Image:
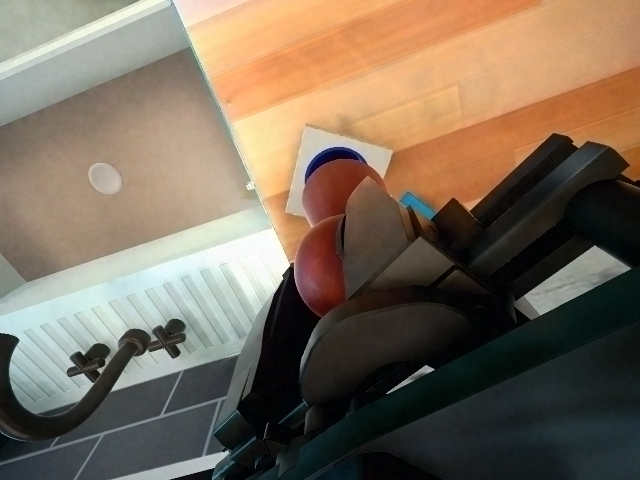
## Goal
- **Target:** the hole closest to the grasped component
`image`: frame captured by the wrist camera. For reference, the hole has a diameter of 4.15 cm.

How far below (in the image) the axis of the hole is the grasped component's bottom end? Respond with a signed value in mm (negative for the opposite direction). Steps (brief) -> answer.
Leading end at (344, 200), hole at (337, 181)
Gap along the axis ≈ 68.5 mm
Pushed straight in, it lands at (332, 171)
Its miss has a component of 9.9 px toward the top of the picture
Scale that way ≈ 1.47 px/mm
Offset = 9.9 / 1.47 = 6.7 mm
Final answer: -6.7

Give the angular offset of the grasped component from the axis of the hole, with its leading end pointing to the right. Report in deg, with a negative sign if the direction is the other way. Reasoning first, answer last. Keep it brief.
Leading end at (344, 200)
10 mm back along its center line: (344, 209)
If it were straight, that would be at (347, 207)
The difference has a component of 2.4 px to the left
At about 2.32 px/mm, that's 2.4 / 2.32 = 1.0 mm
Its tail end leans asin(1.0 / 10) = 6° that way, so its leading end points to the right
Final answer: 6

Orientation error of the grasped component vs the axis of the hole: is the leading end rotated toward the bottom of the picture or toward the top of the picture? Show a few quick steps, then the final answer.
Leading end at (344, 200)
10 mm back along its center line: (344, 209)
If it were straight, that would be at (347, 207)
The difference has a component of 1.7 px toward the bottom of the picture
At about 2.23 px/mm, that's 1.7 / 2.23 = 0.8 mm
Its tail end leans asin(0.8 / 10) = 5° that way, so its leading end points toward the top of the picture
Final answer: up
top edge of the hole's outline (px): (338, 150)
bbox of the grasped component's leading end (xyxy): [302, 158, 387, 238]
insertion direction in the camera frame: [-0.04, -0.41, 0.91]
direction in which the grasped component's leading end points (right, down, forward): [0.06, -0.48, 0.88]
